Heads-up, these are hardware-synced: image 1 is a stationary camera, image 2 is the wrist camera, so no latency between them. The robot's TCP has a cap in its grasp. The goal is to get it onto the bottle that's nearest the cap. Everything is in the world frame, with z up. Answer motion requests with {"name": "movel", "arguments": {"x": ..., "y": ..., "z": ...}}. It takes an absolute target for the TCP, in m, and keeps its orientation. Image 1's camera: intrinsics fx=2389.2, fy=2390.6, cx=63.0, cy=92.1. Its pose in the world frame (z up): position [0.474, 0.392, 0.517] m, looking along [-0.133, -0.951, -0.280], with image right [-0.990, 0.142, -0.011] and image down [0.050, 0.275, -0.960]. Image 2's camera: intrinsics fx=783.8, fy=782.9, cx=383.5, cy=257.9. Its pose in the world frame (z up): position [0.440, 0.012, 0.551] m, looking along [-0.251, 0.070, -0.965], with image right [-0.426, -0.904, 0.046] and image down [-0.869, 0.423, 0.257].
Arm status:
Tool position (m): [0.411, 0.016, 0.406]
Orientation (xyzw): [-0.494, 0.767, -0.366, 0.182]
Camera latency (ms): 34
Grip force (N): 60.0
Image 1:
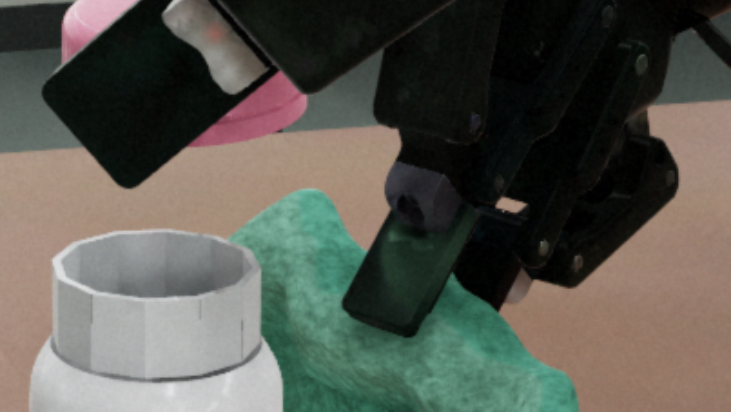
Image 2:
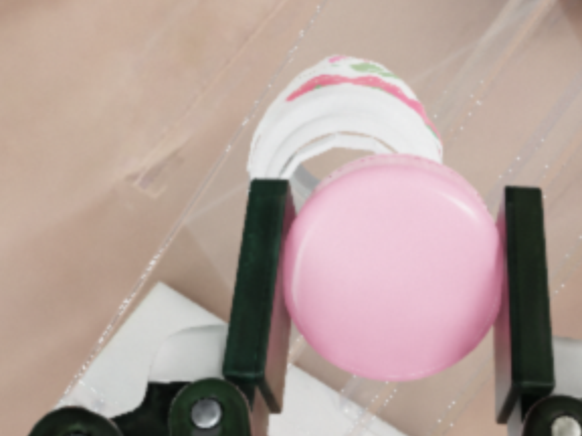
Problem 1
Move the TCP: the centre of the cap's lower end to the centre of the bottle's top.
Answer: {"name": "movel", "arguments": {"x": 0.417, "y": 0.023, "z": 0.381}}
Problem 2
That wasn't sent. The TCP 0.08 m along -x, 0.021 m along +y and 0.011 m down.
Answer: {"name": "movel", "arguments": {"x": 0.331, "y": 0.037, "z": 0.395}}
